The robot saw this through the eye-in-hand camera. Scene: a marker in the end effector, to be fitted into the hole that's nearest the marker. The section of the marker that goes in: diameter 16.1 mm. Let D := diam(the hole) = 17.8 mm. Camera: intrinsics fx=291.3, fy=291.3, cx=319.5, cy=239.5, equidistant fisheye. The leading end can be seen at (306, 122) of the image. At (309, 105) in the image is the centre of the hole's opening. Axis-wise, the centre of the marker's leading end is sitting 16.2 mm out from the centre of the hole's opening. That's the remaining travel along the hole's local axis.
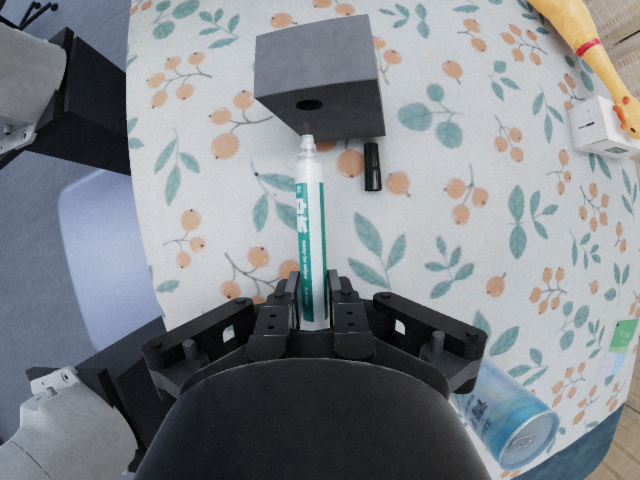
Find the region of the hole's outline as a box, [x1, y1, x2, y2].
[295, 99, 323, 110]
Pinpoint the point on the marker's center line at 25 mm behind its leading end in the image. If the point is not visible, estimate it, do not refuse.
(308, 163)
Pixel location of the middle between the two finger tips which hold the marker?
(314, 289)
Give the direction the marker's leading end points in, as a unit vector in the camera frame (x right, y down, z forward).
[-0.04, -0.99, -0.13]
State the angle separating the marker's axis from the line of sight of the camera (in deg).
74.4
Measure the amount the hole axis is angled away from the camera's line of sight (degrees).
66.3
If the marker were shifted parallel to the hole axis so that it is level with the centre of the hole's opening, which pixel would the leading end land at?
(305, 98)
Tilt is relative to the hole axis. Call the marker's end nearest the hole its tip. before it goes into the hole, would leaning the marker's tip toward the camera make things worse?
yes
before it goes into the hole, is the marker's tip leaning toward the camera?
yes
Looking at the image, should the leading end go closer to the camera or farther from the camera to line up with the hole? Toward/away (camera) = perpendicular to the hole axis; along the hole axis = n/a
farther
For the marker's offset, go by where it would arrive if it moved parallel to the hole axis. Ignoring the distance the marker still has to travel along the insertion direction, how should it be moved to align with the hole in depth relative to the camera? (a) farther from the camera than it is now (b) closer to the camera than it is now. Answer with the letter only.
a
